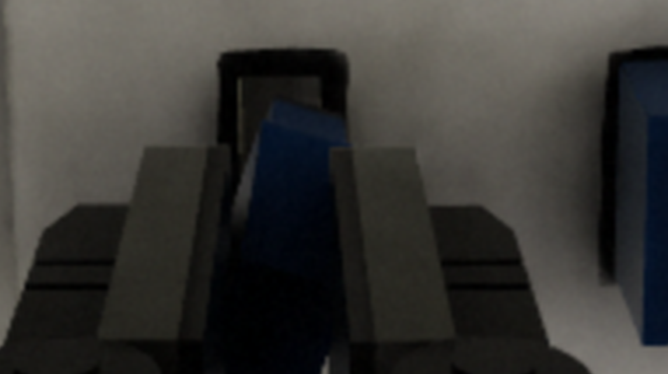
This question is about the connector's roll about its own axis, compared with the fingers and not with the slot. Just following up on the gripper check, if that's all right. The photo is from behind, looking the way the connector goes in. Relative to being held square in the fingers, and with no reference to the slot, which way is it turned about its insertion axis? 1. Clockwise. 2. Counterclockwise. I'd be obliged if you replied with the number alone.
1

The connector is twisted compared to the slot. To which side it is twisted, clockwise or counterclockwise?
Clockwise

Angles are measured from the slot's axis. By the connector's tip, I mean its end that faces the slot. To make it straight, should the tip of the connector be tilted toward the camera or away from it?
The tip should be tilted 2° away from the camera.

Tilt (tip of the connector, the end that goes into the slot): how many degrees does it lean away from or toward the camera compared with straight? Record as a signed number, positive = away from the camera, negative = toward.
-2°
